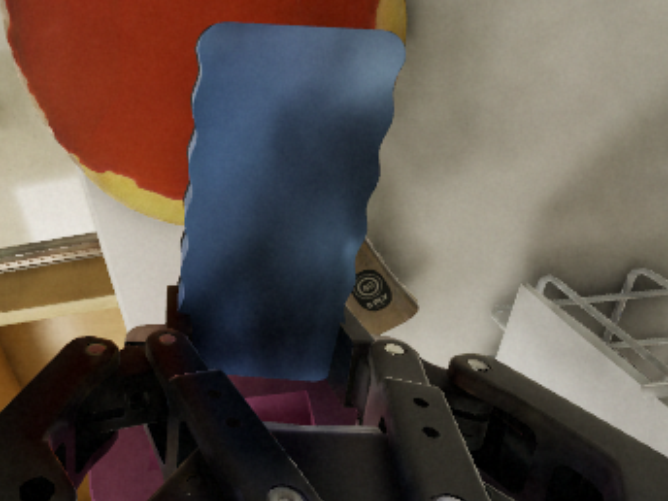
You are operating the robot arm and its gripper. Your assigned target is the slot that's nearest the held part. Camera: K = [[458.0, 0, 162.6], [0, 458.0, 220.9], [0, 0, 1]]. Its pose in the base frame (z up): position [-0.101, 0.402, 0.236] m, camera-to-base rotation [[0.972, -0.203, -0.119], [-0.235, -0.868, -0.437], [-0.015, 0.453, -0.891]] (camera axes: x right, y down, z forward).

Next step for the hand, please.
Swing the held part's rear end 17° to the left and 5° nearer to the camera, pivoting on its leading end. Move the held part 12 mm to the left and 14 mm nearer to the camera. Then guide it straight in.
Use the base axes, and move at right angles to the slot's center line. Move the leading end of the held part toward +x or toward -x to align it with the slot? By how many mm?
11 mm -x
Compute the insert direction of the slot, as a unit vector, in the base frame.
[0.00, -1.00, 0.00]
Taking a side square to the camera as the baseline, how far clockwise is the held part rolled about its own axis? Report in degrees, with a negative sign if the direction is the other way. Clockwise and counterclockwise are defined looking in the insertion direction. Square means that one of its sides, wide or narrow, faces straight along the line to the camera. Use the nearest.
-12
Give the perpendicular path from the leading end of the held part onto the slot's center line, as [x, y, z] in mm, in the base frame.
[-11.0, 0.0, 14.9]
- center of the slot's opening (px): (230,429)
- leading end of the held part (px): (248,357)
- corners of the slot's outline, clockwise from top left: (152,409), (306,390), (324,453), (146,470)
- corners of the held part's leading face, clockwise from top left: (182,335), (308,344), (324,384), (181,373)
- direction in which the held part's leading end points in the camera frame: [-0.05, 0.93, 0.36]
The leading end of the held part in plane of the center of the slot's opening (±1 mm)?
no
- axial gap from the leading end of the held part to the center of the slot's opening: 15 mm
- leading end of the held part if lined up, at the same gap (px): (221,396)
